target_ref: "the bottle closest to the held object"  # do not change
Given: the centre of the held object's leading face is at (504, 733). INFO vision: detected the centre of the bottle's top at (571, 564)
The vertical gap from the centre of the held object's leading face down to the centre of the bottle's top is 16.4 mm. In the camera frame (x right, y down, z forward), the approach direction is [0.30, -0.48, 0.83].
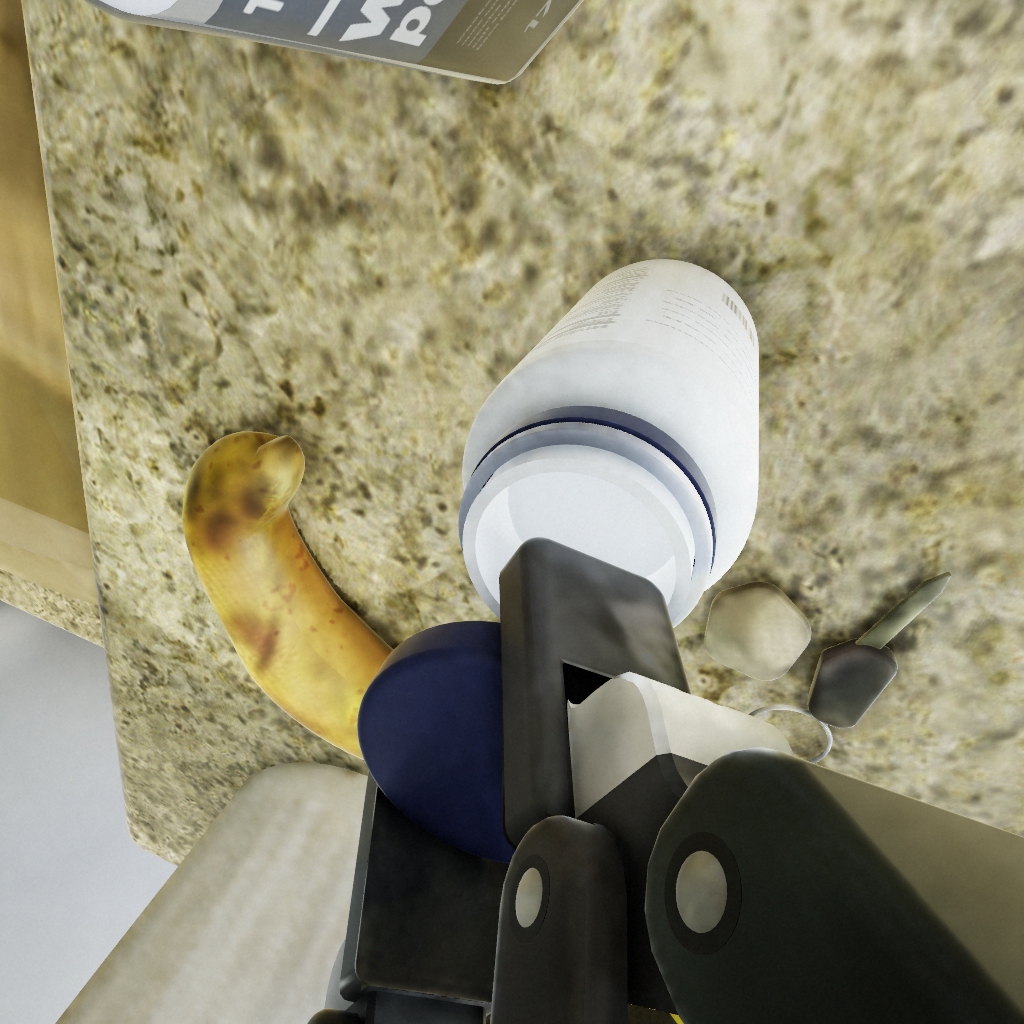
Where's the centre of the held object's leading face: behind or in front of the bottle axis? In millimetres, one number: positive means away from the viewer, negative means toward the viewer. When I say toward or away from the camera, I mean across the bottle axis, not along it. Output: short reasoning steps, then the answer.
Leading end at (504, 733), bottle at (571, 564)
Gap along the axis ≈ 16.4 mm
Pushed straight on, it lands at (536, 655)
Its miss has a component of 97.2 px away from the viewer
Scale that way ≈ 5.14 px/mm
Offset = 97.2 / 5.14 = 18.9 mm
Final answer: 18.9
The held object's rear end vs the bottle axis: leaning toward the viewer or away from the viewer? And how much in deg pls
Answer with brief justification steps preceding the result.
If it were straight, the held object would be seen about 51° from end-on
It's seen about 49° from end-on
Its rear end leans 51 - 49 = 2° toward the viewer, so its leading end points away from the viewer
Final answer: 2° toward
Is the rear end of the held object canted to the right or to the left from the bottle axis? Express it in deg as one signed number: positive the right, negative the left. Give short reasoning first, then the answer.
Leading end at (504, 733)
10 mm back along its center line: (484, 793)
If it were straight, that would be at (480, 793)
The difference has a component of 3.4 px to the right
At about 8.06 px/mm, that's 3.4 / 8.06 = 0.4 mm
Its rear end leans asin(0.4 / 10) = 2° that way, so its leading end points to the left
Final answer: 2
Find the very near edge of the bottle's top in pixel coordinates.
(611, 467)
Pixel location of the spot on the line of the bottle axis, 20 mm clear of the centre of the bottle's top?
(532, 656)
